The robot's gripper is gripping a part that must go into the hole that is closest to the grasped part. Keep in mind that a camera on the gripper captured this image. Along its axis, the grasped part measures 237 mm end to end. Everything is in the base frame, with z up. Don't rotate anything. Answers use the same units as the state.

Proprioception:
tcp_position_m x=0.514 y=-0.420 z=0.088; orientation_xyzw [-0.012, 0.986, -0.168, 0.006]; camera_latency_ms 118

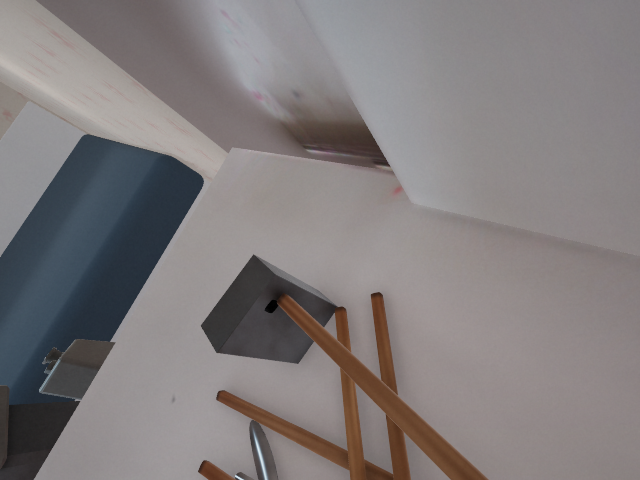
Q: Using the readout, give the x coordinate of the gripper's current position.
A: 0.514
